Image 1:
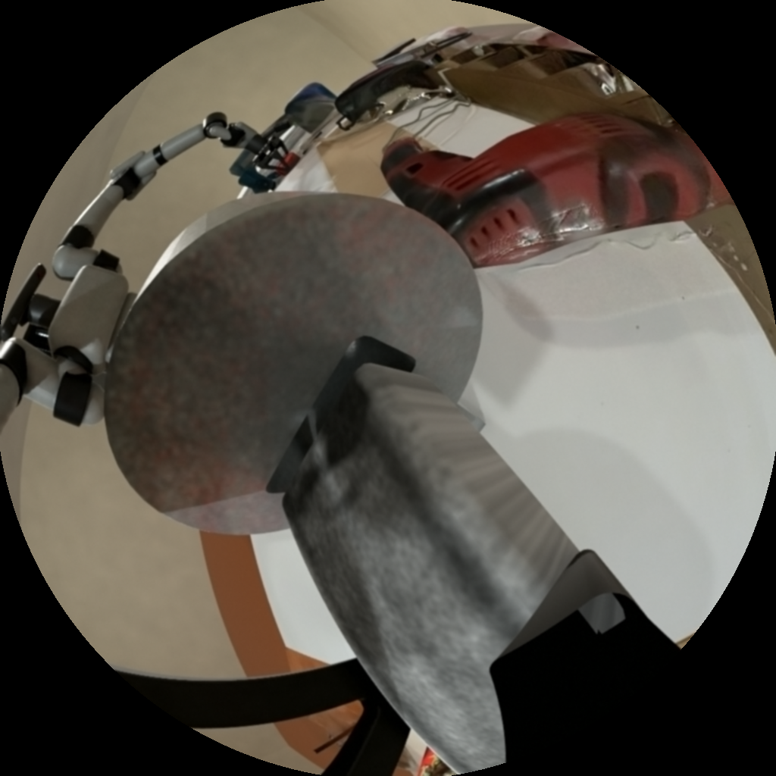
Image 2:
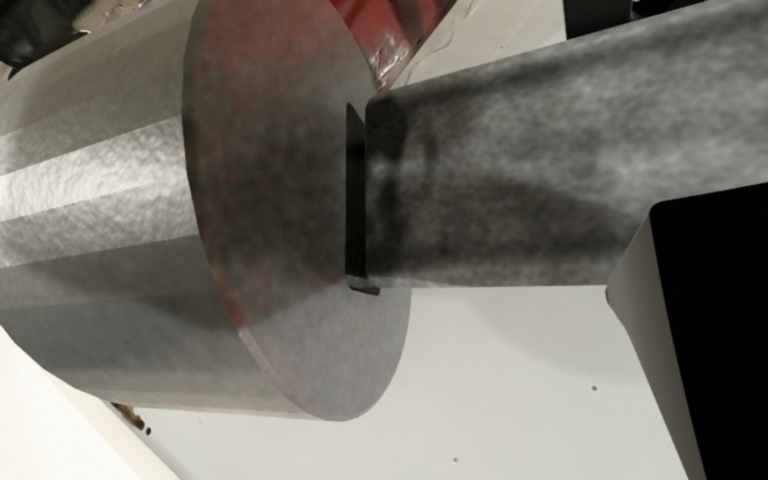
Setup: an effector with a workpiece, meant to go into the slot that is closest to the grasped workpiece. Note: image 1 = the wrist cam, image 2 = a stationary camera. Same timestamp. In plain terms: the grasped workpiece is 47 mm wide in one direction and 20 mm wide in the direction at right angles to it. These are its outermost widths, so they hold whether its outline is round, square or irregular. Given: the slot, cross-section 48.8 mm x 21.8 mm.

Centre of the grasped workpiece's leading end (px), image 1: (343, 444)
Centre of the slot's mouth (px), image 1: (336, 431)
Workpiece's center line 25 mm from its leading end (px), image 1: (398, 538)
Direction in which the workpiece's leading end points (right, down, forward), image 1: [-0.50, -0.64, 0.59]
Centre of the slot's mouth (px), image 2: (364, 200)
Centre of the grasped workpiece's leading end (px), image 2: (378, 197)
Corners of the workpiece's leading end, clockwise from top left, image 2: (361, 96), (390, 133), (393, 285), (362, 285)
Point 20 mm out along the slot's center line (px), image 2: (439, 187)
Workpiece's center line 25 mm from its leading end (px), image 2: (478, 183)
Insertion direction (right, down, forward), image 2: [-0.94, 0.12, 0.31]
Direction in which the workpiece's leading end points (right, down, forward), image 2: [-0.92, 0.08, 0.38]
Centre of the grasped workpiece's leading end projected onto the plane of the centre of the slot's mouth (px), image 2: (363, 199)
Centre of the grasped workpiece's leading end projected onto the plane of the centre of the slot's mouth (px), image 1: (334, 431)

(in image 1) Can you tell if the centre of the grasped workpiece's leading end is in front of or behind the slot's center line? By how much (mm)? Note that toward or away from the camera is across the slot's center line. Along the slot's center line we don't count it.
0 mm

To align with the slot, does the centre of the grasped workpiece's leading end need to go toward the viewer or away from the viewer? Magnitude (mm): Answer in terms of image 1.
0 mm

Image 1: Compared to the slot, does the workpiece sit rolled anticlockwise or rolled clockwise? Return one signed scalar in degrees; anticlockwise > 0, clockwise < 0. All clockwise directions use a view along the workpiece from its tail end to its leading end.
7

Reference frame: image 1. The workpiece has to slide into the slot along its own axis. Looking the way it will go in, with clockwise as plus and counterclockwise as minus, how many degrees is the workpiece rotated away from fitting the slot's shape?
-7°

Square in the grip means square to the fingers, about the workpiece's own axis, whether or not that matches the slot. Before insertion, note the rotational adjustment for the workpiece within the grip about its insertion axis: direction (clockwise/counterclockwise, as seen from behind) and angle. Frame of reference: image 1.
Clockwise, 7°

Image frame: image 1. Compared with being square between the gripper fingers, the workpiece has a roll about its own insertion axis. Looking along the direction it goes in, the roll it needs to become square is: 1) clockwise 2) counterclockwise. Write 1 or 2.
1

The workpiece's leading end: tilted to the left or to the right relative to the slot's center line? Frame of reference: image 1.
Right

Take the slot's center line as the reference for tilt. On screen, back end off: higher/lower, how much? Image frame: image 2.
Lower, 2°

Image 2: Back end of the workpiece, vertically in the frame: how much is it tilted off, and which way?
2°, down
